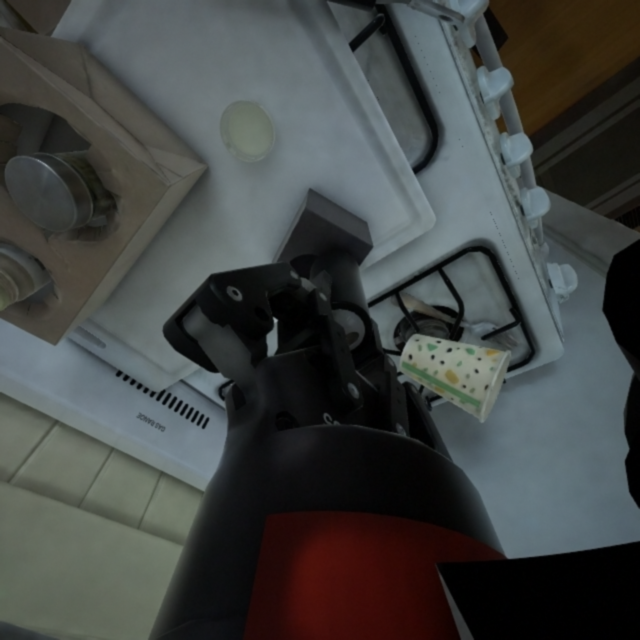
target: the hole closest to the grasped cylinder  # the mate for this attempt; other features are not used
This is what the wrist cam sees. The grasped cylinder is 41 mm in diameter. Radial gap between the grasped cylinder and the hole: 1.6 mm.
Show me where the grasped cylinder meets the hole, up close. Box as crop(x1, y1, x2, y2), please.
crop(260, 210, 420, 370)
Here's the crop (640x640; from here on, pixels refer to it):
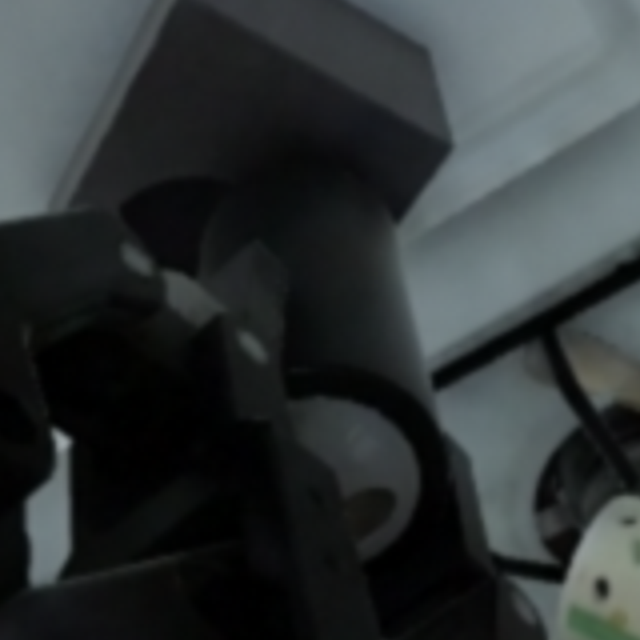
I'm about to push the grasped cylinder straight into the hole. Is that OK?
No. Tilt the grasped cylinder's back end 8° to the far side, pivoting on its leading end. Move the grasped cylinder 21.4 mm left and 8.5 mm to the far side. Then guide it straight in.
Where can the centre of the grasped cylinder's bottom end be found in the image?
(300, 259)
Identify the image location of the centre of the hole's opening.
(197, 272)
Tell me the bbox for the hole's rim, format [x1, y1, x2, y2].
[94, 176, 300, 358]
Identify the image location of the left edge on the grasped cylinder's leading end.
(200, 253)
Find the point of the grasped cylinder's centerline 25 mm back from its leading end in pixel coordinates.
(301, 305)
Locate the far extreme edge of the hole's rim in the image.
(195, 358)
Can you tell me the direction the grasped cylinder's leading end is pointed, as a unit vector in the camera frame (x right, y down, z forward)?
[0.03, -0.48, 0.88]
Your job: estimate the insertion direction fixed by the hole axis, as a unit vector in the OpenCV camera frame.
[0.03, -0.60, 0.80]
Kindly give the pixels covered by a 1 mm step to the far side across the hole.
4.1
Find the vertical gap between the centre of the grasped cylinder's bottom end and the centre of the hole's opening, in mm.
7.4
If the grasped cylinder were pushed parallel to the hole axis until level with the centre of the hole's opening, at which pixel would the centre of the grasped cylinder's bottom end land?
(299, 242)
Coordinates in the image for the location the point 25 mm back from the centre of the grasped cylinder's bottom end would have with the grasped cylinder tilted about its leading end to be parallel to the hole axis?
(301, 323)
